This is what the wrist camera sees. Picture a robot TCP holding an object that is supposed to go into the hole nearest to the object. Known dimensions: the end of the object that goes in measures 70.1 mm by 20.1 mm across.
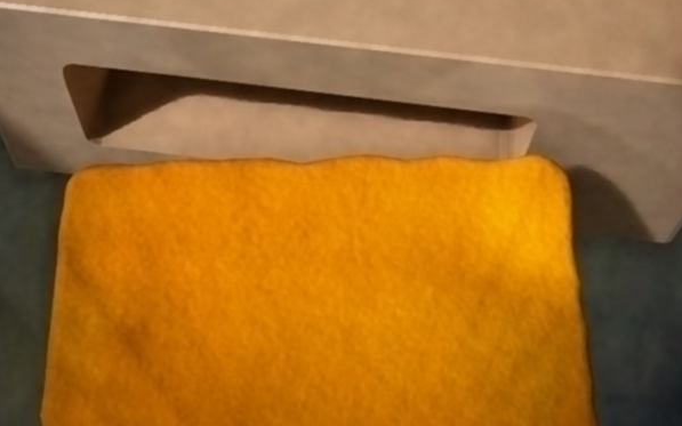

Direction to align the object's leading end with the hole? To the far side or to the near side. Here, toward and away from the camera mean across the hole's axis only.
Far side

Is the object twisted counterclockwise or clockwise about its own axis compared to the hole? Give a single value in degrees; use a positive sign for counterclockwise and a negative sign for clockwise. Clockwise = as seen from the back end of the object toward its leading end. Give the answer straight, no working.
-1

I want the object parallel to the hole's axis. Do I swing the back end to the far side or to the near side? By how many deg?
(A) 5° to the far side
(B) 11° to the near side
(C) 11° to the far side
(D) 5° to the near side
B

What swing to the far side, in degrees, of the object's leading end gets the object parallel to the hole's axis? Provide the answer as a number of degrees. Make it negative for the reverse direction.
11

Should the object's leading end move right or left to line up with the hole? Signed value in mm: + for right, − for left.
-4

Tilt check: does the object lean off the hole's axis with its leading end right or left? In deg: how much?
Left, 9°

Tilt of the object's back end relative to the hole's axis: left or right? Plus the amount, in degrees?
Right, 9°
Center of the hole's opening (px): (297, 131)
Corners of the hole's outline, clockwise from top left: (58, 62), (539, 117), (510, 193), (86, 144)
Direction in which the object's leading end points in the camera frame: [-0.03, -0.93, 0.36]
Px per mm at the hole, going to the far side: 3.6
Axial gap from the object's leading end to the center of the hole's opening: 11 mm
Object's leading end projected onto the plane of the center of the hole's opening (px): (327, 117)
